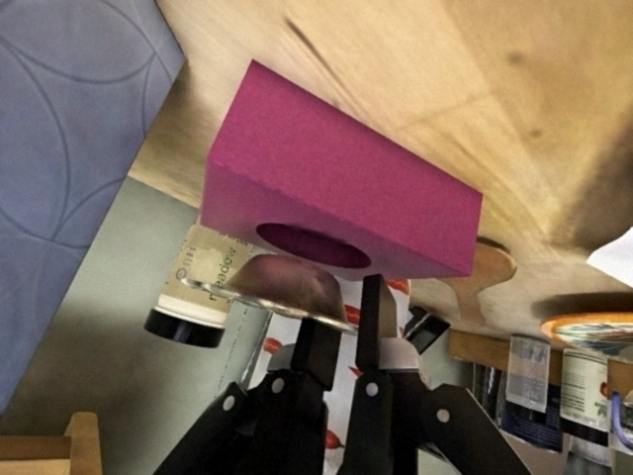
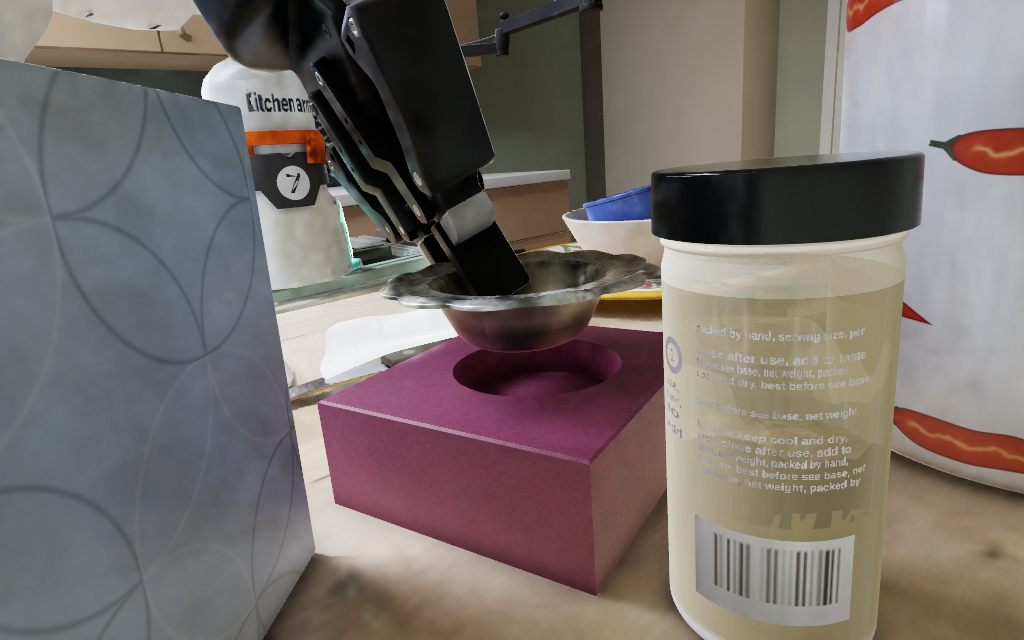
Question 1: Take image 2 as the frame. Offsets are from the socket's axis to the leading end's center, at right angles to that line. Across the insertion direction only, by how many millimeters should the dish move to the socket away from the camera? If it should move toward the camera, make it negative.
+4 mm
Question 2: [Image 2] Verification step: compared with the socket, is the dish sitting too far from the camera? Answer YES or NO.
NO
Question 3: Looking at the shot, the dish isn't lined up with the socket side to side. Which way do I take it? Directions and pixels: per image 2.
Right
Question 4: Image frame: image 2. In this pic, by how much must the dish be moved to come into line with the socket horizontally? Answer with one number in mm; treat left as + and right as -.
-4 mm
